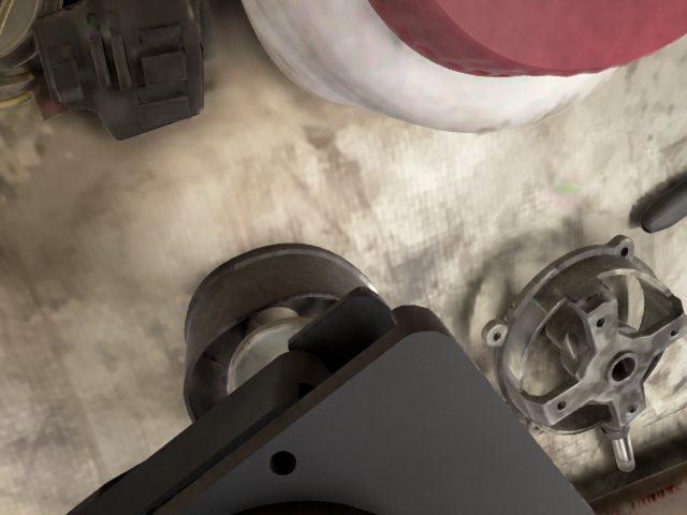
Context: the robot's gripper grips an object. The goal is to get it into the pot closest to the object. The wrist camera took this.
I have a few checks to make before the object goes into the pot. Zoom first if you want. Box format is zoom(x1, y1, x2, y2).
zoom(70, 160, 410, 500)
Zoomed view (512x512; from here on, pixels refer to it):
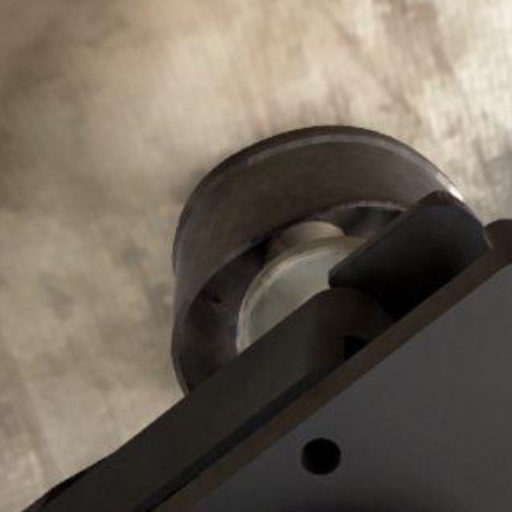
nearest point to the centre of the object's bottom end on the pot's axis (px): (345, 362)
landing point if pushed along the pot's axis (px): (334, 317)
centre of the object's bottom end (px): (338, 327)

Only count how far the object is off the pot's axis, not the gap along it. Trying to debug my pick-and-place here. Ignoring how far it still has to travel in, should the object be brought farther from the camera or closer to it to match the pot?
Farther

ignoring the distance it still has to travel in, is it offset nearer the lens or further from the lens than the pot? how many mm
nearer the lens, 9.0 mm
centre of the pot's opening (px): (340, 351)
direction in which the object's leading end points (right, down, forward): [-0.13, -0.32, 0.94]
